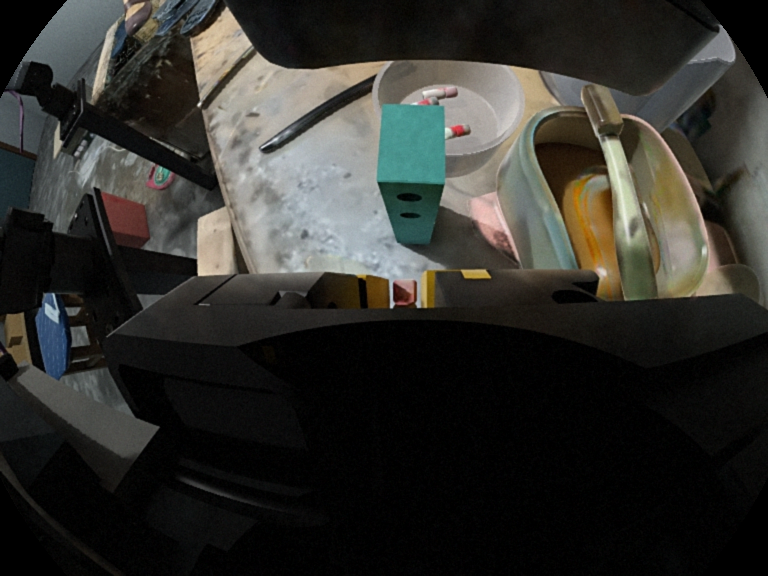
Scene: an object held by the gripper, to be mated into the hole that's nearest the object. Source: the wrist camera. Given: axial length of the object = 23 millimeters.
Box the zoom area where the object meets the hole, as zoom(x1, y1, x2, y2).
zoom(340, 140, 540, 340)
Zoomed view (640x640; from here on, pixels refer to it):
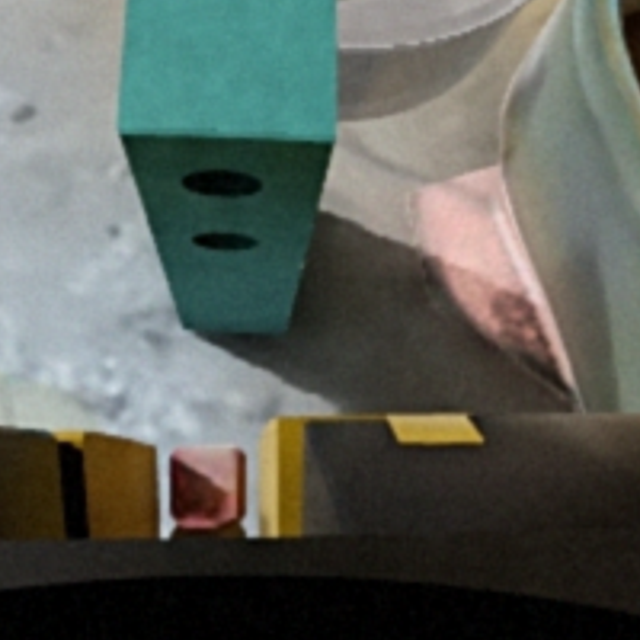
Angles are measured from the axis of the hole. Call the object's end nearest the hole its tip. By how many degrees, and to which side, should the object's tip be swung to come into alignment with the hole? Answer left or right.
4 degrees, right
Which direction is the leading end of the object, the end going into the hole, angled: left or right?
left
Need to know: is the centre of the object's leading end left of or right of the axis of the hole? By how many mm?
0.1 mm left
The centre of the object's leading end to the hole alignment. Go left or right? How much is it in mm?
0.1 mm right
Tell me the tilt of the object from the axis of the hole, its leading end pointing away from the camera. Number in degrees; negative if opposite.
-6
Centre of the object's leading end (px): (207, 447)
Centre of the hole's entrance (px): (221, 184)
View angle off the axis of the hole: 71°
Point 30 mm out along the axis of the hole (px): (207, 460)
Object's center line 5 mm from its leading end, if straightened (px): (204, 494)
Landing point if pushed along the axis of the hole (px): (220, 189)
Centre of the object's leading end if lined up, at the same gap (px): (208, 446)
